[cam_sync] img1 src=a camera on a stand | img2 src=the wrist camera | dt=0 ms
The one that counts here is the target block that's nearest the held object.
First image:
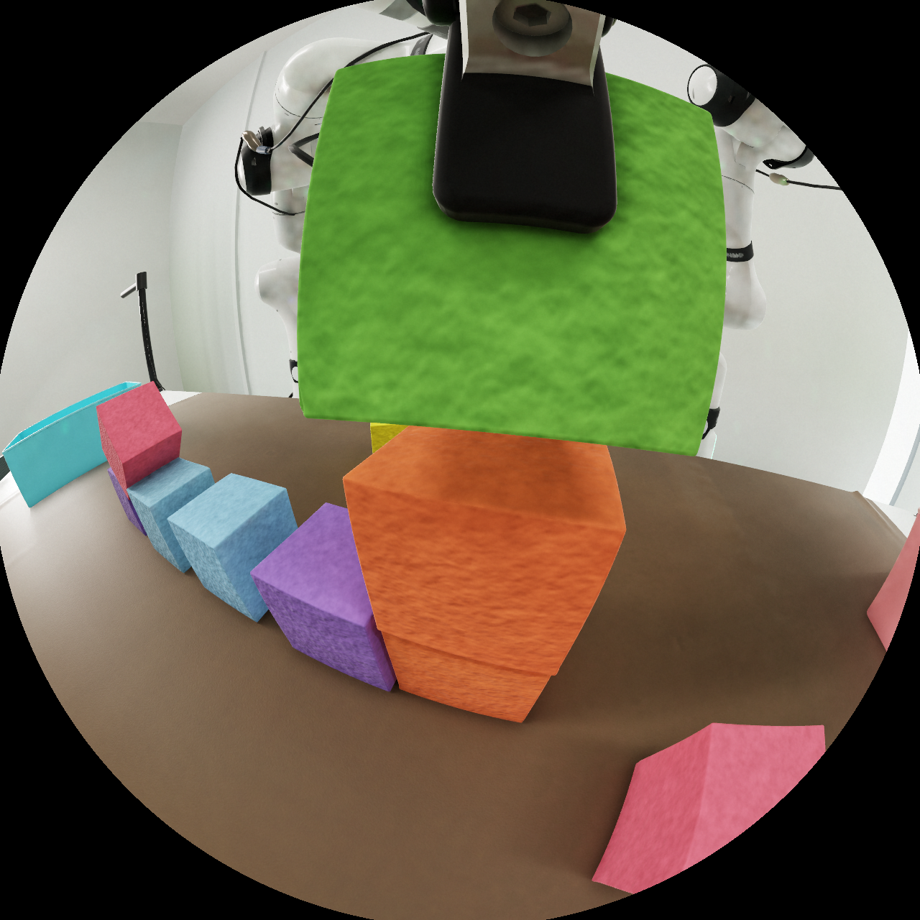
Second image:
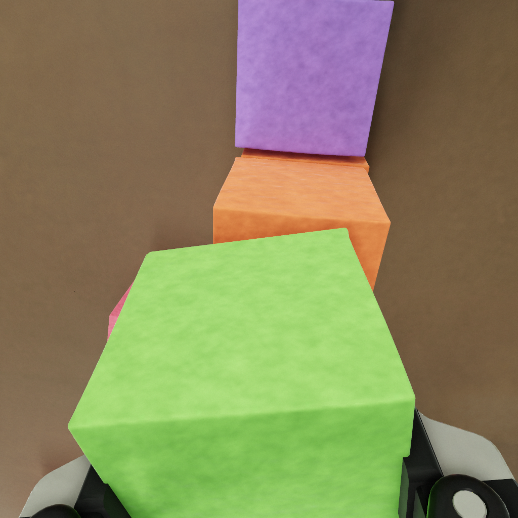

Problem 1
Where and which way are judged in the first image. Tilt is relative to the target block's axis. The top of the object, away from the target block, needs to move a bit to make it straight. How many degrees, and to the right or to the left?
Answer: 2° to the left
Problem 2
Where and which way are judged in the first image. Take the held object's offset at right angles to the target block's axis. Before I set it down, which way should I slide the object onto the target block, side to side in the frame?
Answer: Right
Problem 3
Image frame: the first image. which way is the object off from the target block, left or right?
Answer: left
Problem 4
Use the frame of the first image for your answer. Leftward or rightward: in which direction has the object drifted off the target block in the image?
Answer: Leftward
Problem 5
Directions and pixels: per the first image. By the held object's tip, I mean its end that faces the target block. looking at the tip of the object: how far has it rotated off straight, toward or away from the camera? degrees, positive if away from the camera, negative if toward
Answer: -4°
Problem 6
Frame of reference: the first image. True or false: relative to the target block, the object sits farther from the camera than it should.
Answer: False
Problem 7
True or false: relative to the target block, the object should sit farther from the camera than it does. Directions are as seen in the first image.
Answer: True
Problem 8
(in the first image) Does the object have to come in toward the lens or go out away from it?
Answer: out
